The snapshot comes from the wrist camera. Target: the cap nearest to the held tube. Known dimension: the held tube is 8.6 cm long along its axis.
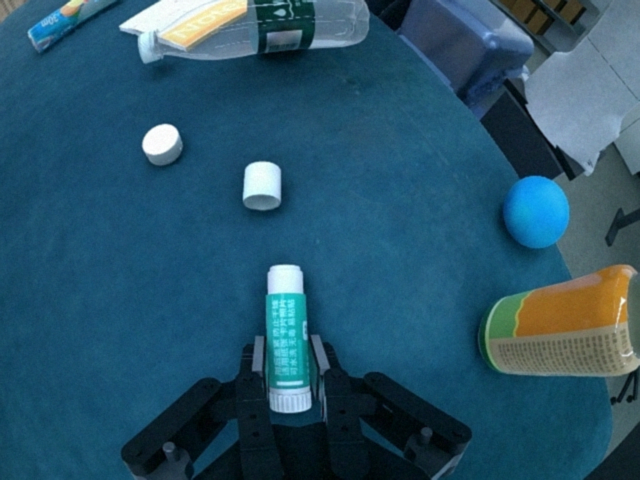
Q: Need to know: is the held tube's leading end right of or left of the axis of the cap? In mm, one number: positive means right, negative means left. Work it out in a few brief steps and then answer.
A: Leading end at [284, 268], cap at [261, 202]
Gap along the axis ≈ 43.9 mm
Pushed straight in, it lands at [284, 202]
Its miss has a component of 22.5 px right
Scale that way ≈ 1.5 px/mm
Offset = 22.5 / 1.5 = 15.0 mm
Final answer: 15.0
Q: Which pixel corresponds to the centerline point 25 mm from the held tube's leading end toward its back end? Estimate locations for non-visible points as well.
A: [286, 308]
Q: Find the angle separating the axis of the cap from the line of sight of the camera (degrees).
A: 65
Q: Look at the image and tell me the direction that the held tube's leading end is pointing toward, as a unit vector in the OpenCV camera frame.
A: [-0.05, -0.95, 0.30]
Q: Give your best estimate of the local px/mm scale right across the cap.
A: 1.5
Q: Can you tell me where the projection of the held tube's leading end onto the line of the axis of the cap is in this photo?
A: [260, 268]
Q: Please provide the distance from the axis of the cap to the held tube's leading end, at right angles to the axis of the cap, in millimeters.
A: 15.0
